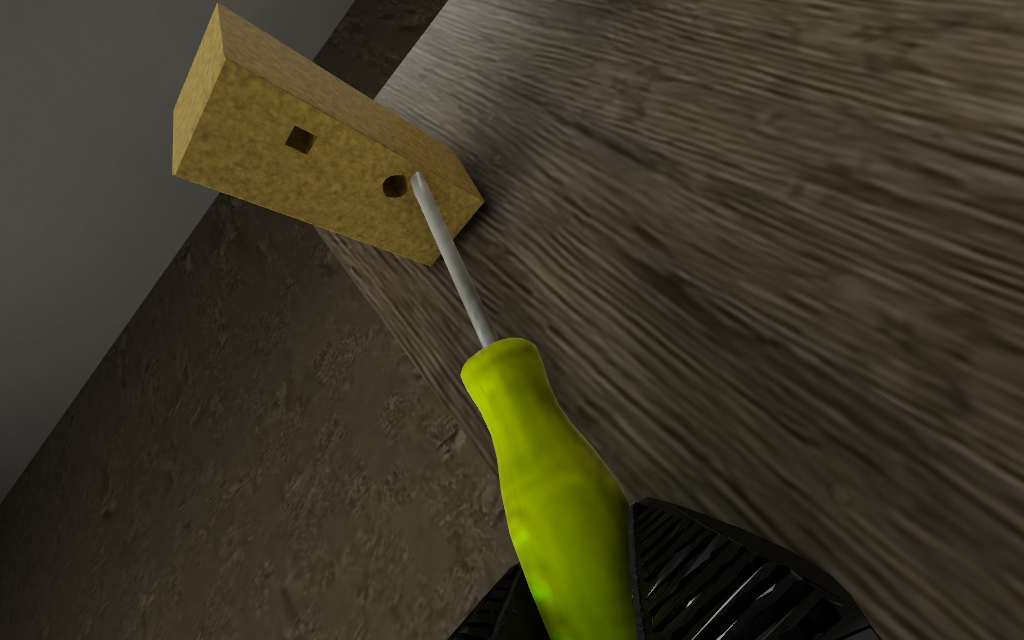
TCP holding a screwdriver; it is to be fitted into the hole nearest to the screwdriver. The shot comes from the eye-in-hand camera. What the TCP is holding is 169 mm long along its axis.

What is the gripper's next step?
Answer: Swing the screwdriver's tail end 6.2 degrees to the near side, pivoting on its leading end. Move the screwdriver 7.7 mm left and 3.9 mm to the far side. Then push it straight in.
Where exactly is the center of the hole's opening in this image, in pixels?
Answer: (395, 186)
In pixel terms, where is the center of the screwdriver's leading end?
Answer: (414, 175)
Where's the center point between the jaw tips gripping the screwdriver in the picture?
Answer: (592, 540)
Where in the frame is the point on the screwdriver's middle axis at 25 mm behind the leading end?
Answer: (437, 226)
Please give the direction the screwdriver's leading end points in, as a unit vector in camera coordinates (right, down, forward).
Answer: [-0.40, -0.80, 0.45]
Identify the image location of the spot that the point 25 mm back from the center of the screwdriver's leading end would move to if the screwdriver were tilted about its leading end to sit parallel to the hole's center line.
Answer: (436, 219)
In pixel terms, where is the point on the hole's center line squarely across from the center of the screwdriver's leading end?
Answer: (398, 192)
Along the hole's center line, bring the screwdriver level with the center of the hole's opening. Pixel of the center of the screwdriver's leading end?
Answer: (411, 169)
